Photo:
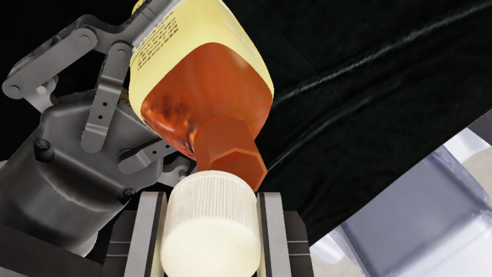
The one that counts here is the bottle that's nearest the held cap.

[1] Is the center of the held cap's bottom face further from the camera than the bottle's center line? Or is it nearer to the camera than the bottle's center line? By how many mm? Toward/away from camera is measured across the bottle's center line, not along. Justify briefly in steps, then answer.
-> Leading end at (213, 206), bottle at (234, 175)
Gap along the axis ≈ 7.2 mm
Pushed straight on, it lands at (210, 192)
Its miss has a component of 9.1 px further from the camera
Scale that way ≈ 2.09 px/mm
Offset = 9.1 / 2.09 = 4.4 mm
So: further, 4.4 mm

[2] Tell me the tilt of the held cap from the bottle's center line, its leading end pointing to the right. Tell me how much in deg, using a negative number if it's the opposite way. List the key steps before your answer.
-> Leading end at (213, 206)
20 mm back along its center line: (212, 247)
If it were straight, that would be at (224, 251)
The difference has a component of 11.0 px to the left
At about 3.31 px/mm, that's 11.0 / 3.31 = 3.3 mm
Its back end leans asin(3.3 / 20) = 9° that way, so its leading end points to the right
So: 9

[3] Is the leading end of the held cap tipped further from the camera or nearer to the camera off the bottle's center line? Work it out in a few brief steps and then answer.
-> Leading end at (213, 206)
20 mm back along its center line: (212, 247)
If it were straight, that would be at (224, 251)
The difference has a component of 6.6 px nearer to the camera
At about 2.18 px/mm, that's 6.6 / 2.18 = 3.0 mm
Its back end leans asin(3.0 / 20) = 9° that way, so its leading end points further from the camera
So: further

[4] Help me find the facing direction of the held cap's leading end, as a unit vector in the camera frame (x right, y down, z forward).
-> [-0.04, -0.46, 0.89]

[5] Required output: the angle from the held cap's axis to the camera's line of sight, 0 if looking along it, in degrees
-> 37 degrees

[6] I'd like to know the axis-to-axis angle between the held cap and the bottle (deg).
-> 13 degrees
